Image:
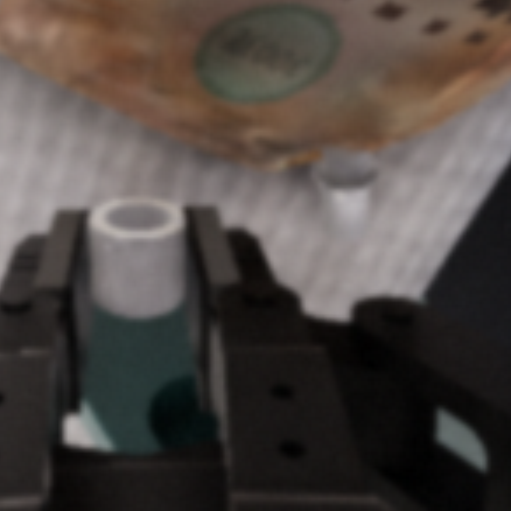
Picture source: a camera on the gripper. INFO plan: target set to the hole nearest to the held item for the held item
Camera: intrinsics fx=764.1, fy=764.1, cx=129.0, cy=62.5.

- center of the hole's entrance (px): x=194, y=413
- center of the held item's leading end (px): x=138, y=294
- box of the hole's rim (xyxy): [148, 375, 241, 456]
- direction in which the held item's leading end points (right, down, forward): [0.00, 0.98, 0.21]
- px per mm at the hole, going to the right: 4.7
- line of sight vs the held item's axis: 61°
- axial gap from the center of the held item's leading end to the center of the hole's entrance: 30.8 mm
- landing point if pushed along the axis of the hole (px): x=155, y=400
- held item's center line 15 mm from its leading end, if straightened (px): x=128, y=235

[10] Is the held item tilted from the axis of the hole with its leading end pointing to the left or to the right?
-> left

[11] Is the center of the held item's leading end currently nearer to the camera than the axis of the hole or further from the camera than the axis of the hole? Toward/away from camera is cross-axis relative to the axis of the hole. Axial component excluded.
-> further

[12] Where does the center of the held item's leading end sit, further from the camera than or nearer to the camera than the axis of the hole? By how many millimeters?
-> further, 4.8 mm

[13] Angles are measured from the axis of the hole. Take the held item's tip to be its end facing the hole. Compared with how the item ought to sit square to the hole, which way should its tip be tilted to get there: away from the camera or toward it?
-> Away from the camera

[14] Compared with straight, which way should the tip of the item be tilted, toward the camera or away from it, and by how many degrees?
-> Away from the camera, 14°
